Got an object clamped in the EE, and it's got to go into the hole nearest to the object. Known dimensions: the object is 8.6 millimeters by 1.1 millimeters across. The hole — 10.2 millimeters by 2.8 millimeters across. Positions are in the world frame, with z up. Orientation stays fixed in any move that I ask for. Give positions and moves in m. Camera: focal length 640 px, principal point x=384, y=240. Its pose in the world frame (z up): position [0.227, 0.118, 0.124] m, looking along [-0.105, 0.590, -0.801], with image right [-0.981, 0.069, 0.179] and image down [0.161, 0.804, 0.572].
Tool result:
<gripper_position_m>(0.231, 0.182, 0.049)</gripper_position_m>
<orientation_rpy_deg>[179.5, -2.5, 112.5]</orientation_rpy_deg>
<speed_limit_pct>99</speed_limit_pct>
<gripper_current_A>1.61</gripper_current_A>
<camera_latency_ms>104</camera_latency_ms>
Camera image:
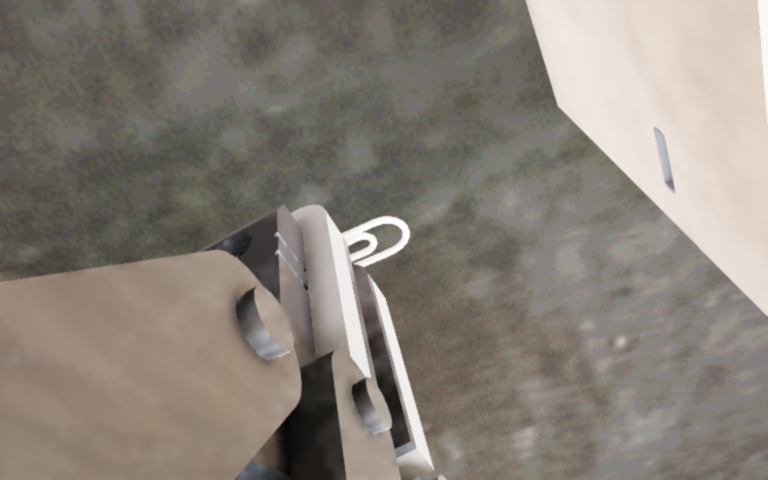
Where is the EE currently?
(0.231, 0.182, 0.049)

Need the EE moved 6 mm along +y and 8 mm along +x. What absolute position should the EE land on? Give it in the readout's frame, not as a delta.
(0.239, 0.188, 0.049)

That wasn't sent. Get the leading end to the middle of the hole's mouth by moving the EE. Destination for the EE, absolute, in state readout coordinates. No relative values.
(0.193, 0.174, 0.055)
